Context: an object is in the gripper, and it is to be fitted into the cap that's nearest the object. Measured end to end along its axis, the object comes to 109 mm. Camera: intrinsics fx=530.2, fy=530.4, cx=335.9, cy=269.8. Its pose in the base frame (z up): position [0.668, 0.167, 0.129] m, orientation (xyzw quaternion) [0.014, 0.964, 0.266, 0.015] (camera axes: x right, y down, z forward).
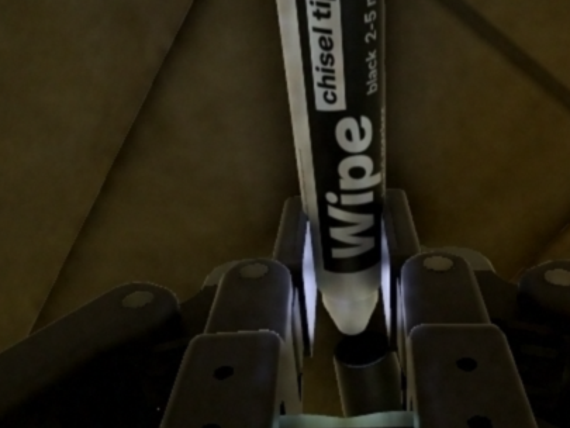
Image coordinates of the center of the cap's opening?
(362, 347)

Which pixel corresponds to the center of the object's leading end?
(351, 323)

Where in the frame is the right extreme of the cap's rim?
(388, 341)

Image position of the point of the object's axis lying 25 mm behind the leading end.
(347, 252)

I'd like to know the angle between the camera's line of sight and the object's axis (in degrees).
43

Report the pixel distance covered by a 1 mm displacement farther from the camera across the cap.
2.3

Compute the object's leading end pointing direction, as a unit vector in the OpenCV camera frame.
[0.06, 0.75, 0.65]

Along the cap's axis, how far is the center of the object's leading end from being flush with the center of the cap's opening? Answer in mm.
5 mm

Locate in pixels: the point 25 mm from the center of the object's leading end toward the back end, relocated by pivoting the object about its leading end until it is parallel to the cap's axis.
(332, 244)

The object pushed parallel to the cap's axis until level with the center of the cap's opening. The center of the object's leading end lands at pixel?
(355, 338)

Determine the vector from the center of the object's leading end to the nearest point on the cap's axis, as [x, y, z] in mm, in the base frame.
[-1.8, -0.3, 4.5]

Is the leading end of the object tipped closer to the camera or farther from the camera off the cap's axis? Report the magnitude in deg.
11 degrees farther

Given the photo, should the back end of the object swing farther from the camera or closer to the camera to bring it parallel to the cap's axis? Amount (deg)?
11 degrees farther

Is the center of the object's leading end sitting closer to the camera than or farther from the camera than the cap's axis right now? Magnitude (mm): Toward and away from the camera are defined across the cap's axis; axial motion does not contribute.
5 mm farther

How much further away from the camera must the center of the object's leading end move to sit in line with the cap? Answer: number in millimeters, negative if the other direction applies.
-5

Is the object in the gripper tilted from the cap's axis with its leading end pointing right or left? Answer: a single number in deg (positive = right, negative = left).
-7

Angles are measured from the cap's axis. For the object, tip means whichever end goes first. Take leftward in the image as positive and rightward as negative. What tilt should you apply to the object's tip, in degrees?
-7°

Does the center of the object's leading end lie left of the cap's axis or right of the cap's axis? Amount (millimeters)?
1 mm left

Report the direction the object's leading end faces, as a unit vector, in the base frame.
[-0.03, 0.98, -0.17]

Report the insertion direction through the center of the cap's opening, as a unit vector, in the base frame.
[-0.17, 0.98, 0.00]
